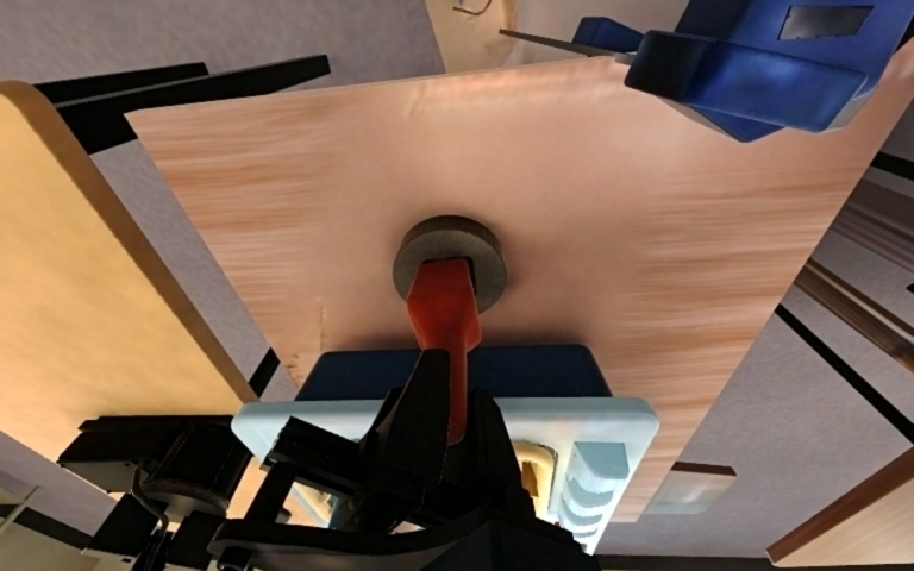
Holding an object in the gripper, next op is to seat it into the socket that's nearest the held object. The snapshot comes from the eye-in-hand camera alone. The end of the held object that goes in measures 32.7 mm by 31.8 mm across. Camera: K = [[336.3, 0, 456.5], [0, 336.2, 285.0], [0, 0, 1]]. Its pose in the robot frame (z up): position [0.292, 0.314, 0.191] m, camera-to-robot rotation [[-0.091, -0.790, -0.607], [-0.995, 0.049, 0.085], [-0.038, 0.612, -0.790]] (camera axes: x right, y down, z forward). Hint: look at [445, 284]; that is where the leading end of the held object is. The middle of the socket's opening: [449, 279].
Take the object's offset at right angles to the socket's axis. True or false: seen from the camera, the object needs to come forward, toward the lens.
False

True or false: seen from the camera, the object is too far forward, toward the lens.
True

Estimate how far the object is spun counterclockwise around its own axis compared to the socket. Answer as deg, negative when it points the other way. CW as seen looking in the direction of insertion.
2

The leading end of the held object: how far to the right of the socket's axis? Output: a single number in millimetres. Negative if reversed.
-2

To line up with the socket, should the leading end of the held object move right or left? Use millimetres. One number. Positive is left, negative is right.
-2

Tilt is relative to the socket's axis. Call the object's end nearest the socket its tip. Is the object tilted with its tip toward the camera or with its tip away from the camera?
It's tilted 9° with its tip away from the camera.

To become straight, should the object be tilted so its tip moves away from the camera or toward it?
It should be tilted so its tip moves toward the camera.

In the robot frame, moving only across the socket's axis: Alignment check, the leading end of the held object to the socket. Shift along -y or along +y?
-y

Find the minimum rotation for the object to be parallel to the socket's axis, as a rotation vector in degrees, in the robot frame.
[-5, -8, 0]

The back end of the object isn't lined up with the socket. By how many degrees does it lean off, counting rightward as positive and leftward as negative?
+3°

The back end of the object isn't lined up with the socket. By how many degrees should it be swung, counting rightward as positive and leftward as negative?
-3°

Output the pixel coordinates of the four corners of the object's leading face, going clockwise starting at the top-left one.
[414, 264], [466, 256], [473, 302], [425, 309]

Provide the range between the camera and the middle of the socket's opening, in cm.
21.6 cm

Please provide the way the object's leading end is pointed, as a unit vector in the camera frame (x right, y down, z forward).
[-0.03, -0.48, 0.87]

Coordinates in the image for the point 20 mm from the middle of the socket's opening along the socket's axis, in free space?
[447, 299]

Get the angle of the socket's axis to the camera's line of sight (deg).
37

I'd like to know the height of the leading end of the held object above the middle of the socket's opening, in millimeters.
9

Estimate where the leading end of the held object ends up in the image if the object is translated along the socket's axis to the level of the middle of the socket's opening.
[445, 275]
